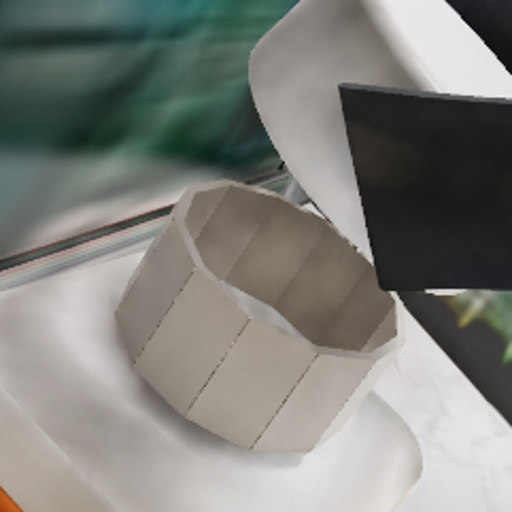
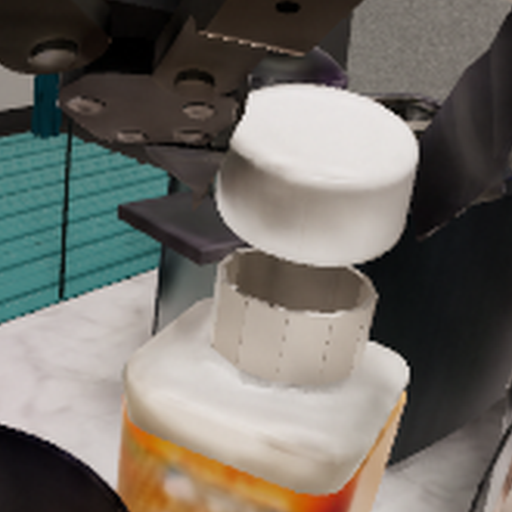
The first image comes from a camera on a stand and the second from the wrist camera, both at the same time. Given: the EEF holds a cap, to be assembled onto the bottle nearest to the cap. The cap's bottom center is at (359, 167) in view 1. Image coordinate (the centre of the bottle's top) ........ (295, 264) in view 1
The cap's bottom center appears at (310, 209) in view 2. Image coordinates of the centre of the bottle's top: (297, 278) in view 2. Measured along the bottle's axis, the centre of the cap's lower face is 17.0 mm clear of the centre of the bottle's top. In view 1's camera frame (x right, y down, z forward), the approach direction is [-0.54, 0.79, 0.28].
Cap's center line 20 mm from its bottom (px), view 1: (471, 72)
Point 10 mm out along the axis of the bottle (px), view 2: (305, 238)
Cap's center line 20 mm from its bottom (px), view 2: (324, 131)
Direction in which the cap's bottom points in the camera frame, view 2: [-0.05, 0.69, 0.72]
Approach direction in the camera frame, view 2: [-0.10, 0.85, 0.52]
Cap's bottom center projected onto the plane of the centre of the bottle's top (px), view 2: (297, 278)
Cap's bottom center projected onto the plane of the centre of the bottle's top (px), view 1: (294, 263)
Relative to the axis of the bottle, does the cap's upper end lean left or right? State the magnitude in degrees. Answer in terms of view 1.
Right, 15°
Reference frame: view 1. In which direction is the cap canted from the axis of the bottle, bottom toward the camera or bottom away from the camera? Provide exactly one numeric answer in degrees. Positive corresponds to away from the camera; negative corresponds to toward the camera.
0
